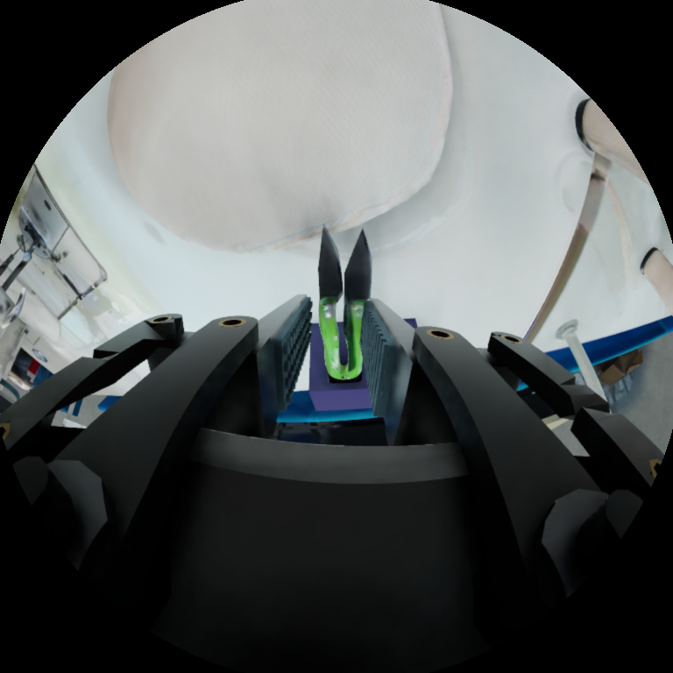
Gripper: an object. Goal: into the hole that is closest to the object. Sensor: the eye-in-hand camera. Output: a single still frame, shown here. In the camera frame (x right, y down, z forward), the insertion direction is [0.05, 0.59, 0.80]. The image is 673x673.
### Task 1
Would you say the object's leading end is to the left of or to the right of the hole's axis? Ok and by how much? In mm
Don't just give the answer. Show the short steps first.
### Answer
Leading end at (345, 375), hole at (345, 377)
Gap along the axis ≈ 3.4 mm
Pushed straight in, it lands at (345, 377)
Its miss has a component of 0.0 px to the right
Scale that way ≈ 1.44 px/mm
Offset = 0.0 / 1.44 = 0.0 mm
So: 0.0 mm
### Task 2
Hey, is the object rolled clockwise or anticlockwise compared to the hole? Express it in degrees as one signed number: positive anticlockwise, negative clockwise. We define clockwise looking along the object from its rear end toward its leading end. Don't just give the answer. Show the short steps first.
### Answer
Across its leading end, its midline runs from (336, 375) to (353, 375)
Matched to the hole, that would run from (336, 375) to (353, 374)
So it's rolled about 2° clockwise
So: -2
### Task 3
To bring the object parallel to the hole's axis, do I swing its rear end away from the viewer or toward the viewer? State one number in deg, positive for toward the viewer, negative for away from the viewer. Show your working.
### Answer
If it were straight, the object would be seen about 27° from end-on
It's seen about 30° from end-on
Its rear end leans 30 - 27 = 3° away from the viewer, so its leading end points toward the viewer
So: +3
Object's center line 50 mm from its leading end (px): (342, 326)
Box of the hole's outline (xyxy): [327, 371, 362, 383]
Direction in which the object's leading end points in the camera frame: [0.05, 0.63, 0.78]
